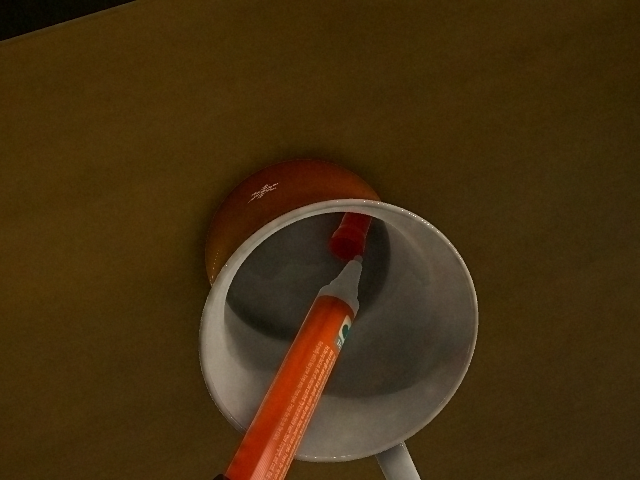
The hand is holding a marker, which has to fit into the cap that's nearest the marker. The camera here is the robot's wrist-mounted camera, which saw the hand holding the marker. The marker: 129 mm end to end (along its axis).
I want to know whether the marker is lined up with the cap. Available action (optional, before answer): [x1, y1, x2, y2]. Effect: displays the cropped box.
[300, 220, 420, 340]
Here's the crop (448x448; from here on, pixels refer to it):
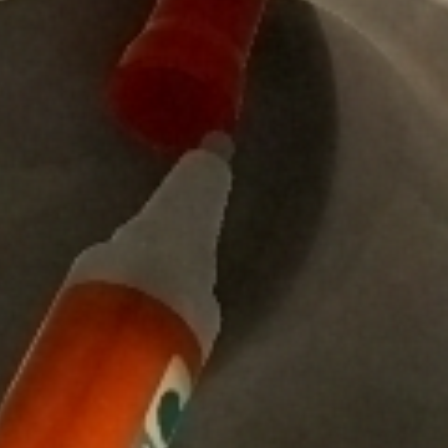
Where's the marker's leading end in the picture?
[220, 139]
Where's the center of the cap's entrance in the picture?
[171, 106]
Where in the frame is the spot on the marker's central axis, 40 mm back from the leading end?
[92, 409]
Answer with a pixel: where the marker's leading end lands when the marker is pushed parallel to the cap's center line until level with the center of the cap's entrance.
[231, 111]
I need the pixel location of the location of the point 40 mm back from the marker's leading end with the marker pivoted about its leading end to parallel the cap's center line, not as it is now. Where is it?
[114, 423]
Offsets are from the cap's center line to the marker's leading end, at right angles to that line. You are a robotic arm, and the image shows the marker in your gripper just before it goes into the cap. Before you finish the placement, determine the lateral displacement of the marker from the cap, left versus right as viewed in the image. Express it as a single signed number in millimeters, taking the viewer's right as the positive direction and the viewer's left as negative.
+6.6 mm
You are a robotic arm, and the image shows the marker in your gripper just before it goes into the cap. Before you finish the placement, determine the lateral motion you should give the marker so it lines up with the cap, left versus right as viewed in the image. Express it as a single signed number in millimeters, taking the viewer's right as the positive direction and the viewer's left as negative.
-6.6 mm
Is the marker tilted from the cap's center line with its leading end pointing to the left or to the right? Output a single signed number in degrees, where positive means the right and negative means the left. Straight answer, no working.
+3.6
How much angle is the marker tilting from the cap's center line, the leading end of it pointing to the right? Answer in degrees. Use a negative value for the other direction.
+3.6
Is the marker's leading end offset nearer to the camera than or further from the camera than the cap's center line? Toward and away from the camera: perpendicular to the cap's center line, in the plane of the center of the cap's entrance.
nearer
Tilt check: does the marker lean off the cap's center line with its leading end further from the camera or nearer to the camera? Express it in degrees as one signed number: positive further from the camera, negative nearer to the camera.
+1.0
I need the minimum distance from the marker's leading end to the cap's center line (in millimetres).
7.2 mm
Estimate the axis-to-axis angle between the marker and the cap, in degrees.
3.8°
